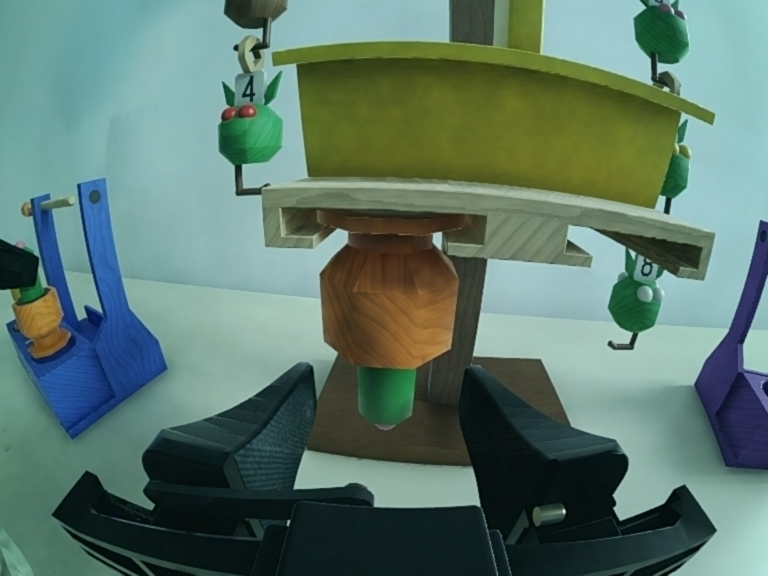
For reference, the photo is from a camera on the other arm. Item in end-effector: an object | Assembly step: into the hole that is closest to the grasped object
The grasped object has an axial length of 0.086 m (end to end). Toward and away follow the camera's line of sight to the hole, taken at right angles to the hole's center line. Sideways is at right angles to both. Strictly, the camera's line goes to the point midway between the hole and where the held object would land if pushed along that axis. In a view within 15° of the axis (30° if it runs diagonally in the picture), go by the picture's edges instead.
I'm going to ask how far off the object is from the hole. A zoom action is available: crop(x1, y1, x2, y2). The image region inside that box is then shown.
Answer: crop(0, 190, 200, 390)
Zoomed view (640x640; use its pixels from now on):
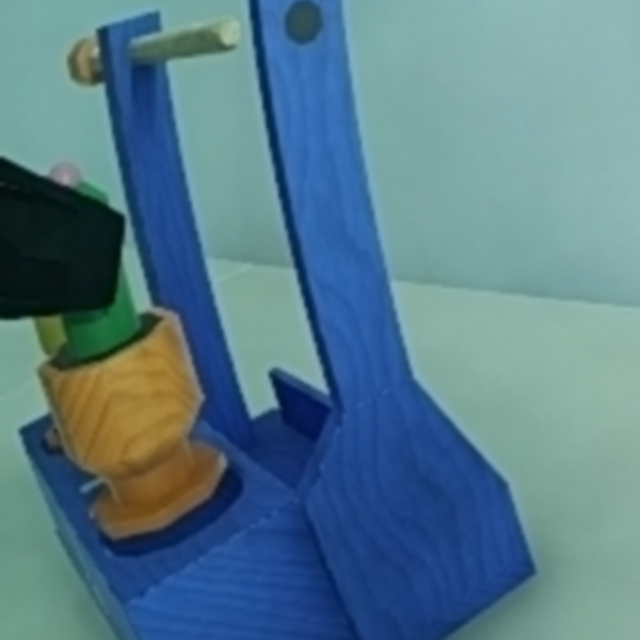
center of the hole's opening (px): [171, 506]
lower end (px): [160, 494]
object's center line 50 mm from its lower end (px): [96, 309]
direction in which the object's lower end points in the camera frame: [-0.02, 0.92, 0.38]
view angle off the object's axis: 70°
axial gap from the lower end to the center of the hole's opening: 3.2 mm
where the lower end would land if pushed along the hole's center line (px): [164, 505]

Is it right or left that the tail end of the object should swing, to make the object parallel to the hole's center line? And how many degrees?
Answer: 0°

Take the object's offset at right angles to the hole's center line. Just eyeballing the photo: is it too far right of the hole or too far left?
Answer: It's too far left.

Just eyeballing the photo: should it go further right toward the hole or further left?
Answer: It should go further right.
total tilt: 0°
